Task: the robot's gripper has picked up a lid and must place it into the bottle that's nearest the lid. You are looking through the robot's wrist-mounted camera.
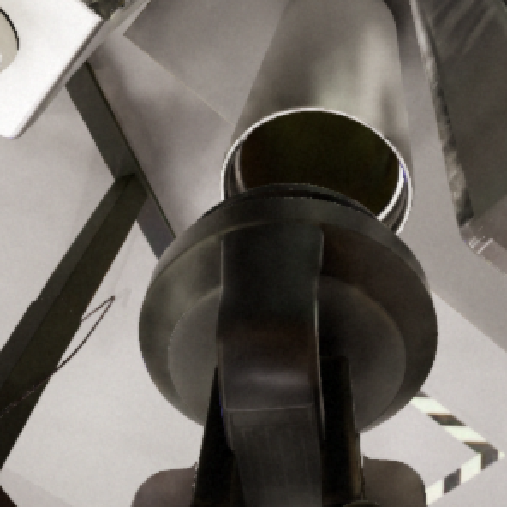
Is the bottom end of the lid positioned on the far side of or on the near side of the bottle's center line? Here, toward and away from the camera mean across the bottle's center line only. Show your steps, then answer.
Leading end at (291, 274), bottle at (315, 195)
Gap along the axis ≈ 66.4 mm
Pushed straight in, it lands at (309, 166)
Its miss has a component of 28.0 px to the near side
Scale that way ≈ 2.31 px/mm
Offset = 28.0 / 2.31 = 12.1 mm
Answer: near side
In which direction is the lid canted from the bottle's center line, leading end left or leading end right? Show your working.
Leading end at (291, 274)
50 mm back along its center line: (285, 410)
If it were straight, that would be at (269, 409)
The difference has a component of 15.9 px right
At about 4.46 px/mm, that's 15.9 / 4.46 = 3.6 mm
Its rear end leans asin(3.6 / 50) = 4° that way, so its leading end points left
Answer: left
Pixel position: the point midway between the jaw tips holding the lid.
(286, 388)
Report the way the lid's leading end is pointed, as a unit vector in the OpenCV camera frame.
[0.00, -0.48, 0.88]
